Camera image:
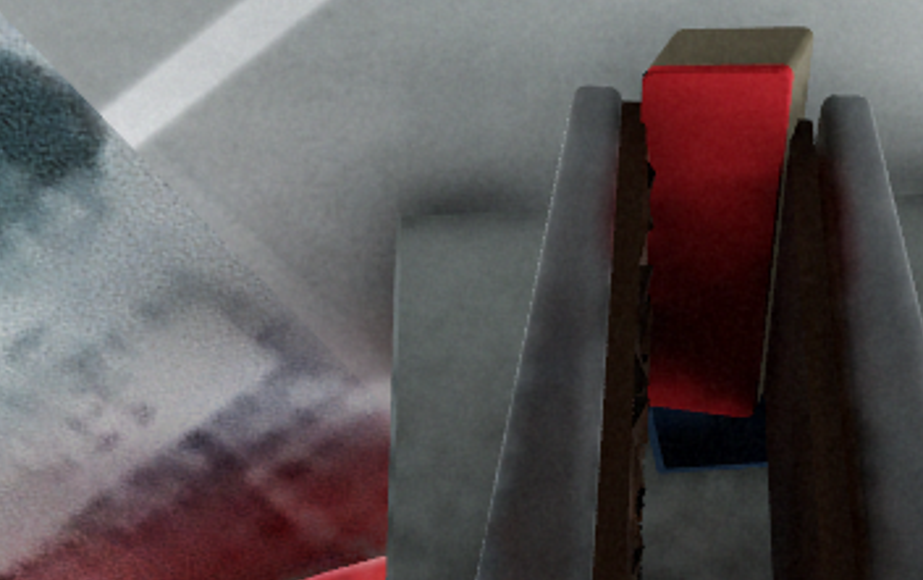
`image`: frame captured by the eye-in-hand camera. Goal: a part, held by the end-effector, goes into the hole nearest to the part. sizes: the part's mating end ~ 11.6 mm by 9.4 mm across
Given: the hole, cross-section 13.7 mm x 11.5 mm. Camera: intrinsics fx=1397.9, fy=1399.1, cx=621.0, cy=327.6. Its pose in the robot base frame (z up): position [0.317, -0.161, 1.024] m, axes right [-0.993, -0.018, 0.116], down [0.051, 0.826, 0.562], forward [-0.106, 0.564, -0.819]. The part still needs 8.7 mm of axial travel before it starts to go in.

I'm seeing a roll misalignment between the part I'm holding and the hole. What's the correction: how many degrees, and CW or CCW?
24° CCW
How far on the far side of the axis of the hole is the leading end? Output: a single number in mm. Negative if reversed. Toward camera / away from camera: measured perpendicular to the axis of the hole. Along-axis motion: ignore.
-5.2
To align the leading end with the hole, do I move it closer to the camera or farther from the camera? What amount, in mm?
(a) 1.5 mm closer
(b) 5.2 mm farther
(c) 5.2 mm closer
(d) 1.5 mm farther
b
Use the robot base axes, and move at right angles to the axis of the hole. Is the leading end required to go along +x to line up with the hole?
no
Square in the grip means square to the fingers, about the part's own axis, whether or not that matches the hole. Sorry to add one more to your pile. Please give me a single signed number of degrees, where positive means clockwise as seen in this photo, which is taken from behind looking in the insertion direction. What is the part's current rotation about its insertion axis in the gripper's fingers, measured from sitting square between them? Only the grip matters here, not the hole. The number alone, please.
16
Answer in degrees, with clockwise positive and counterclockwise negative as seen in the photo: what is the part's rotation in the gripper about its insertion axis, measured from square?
+16°
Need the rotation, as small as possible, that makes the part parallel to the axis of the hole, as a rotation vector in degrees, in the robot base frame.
[-1, 0, 0]
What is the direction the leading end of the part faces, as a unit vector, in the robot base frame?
[0.00, 1.00, 0.01]
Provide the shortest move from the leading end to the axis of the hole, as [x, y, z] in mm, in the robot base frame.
[-3.2, 0.0, -4.6]
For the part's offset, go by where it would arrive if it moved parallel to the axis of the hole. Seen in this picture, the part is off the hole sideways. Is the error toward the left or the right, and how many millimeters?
Toward the left, 2.1 mm
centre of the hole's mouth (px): (724, 427)
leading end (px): (705, 386)
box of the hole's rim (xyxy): [648, 388, 805, 468]
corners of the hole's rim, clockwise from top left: (648, 396), (779, 388), (805, 460), (664, 468)
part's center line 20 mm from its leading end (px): (716, 196)
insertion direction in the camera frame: [-0.02, 0.83, 0.56]
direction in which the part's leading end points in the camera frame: [-0.01, 0.83, 0.56]
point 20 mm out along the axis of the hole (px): (737, 254)
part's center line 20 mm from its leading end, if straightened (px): (717, 197)
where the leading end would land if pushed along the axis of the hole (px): (700, 459)
